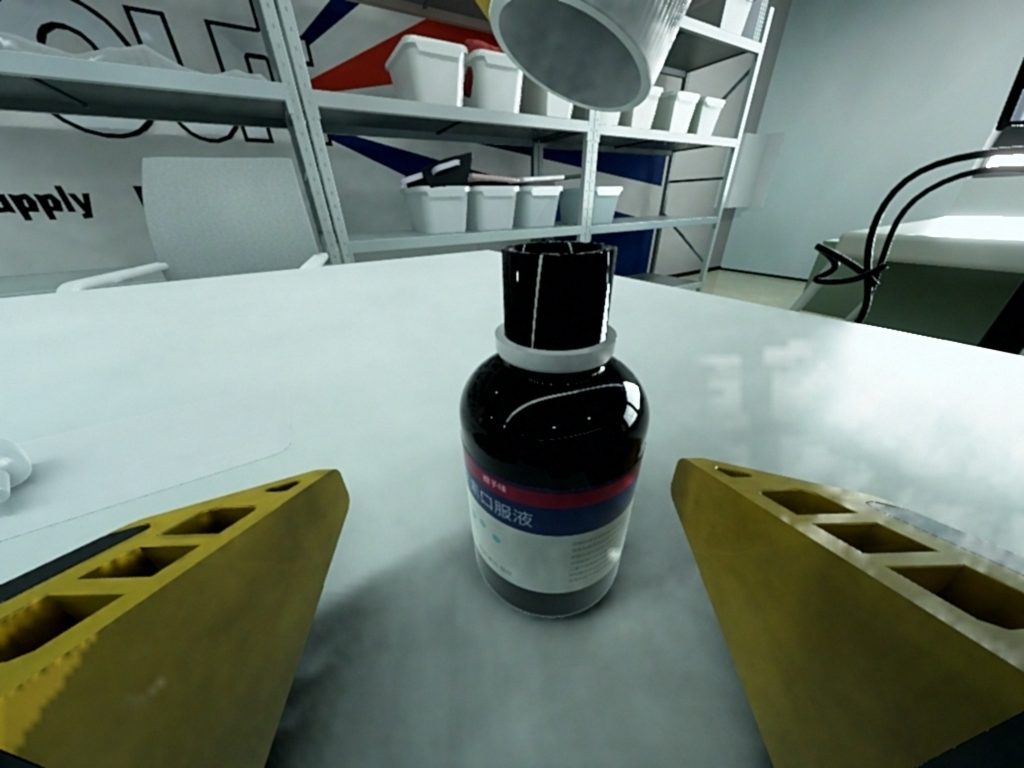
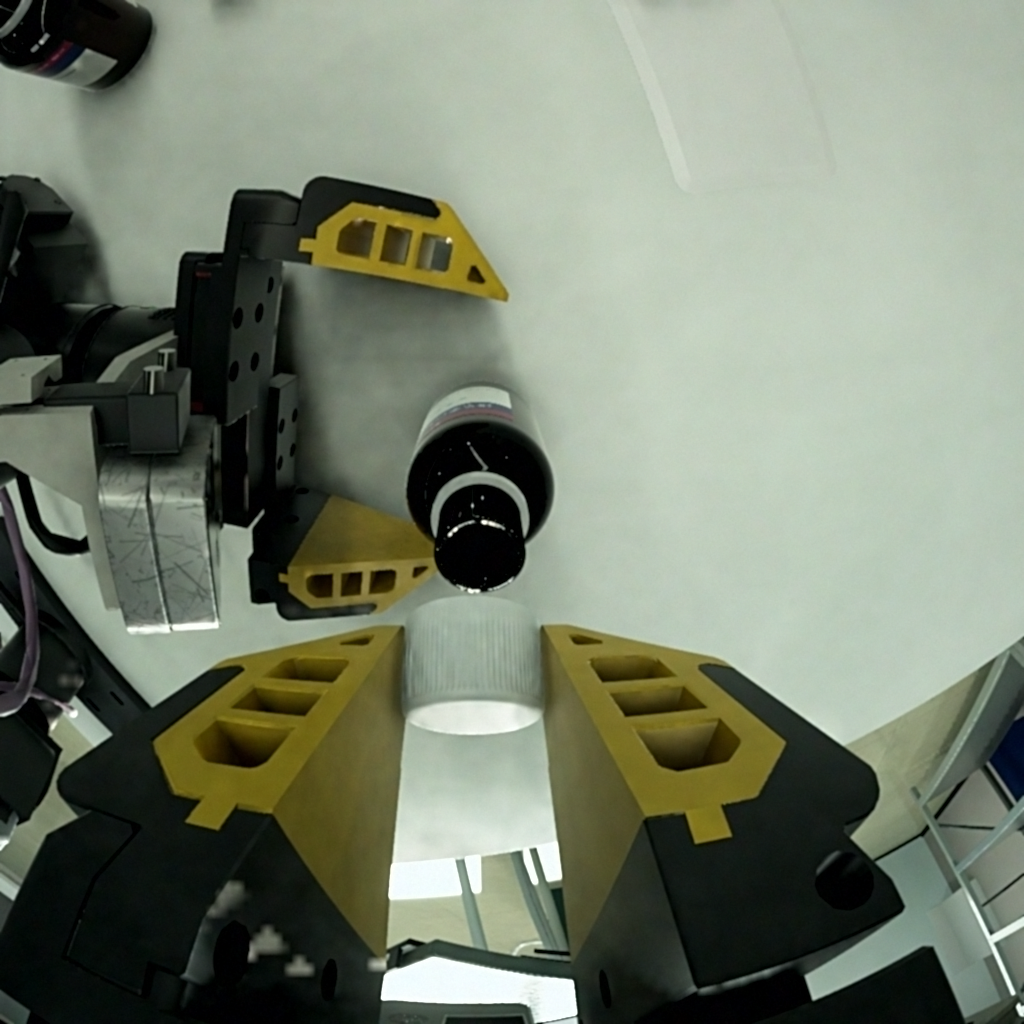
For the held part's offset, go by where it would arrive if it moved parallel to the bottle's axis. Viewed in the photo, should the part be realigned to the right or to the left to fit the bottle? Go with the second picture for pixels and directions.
Right

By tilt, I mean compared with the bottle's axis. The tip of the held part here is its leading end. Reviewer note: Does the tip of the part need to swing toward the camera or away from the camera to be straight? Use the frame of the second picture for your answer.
The tip needs to swing 24° away from the camera.
